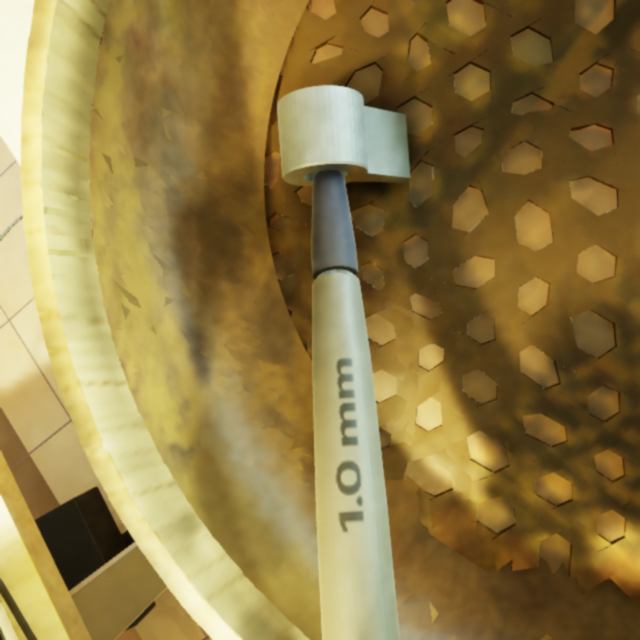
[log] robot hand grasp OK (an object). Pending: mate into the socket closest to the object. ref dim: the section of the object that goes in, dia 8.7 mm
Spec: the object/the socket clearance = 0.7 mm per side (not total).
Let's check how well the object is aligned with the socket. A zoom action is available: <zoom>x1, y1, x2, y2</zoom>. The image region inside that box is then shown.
<zoom>240, 120, 390, 270</zoom>
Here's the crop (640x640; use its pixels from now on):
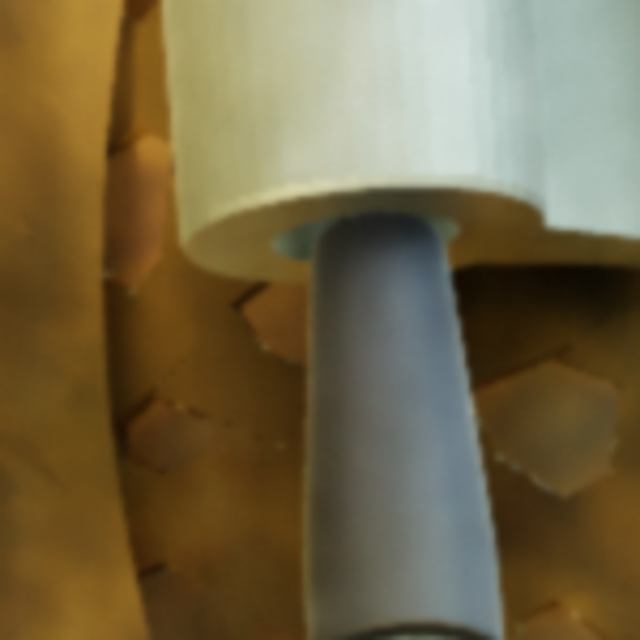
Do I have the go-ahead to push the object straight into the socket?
No. Swing the object's back end 21 degrees away from the camera, pivoting on its leading end. Move the object 0.6 mm left and 2.4 mm away from the camera. Then push it straight in.
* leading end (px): (377, 247)
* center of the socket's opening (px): (364, 238)
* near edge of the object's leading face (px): (374, 205)
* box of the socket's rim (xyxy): [271, 212, 459, 263]
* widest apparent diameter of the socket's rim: 188 px
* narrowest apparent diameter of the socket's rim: 48 px
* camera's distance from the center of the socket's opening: 12.6 cm
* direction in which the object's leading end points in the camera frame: [-0.06, -0.94, 0.34]
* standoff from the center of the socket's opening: 1.1 mm
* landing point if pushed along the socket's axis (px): (375, 226)
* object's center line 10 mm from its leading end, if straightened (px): (391, 438)
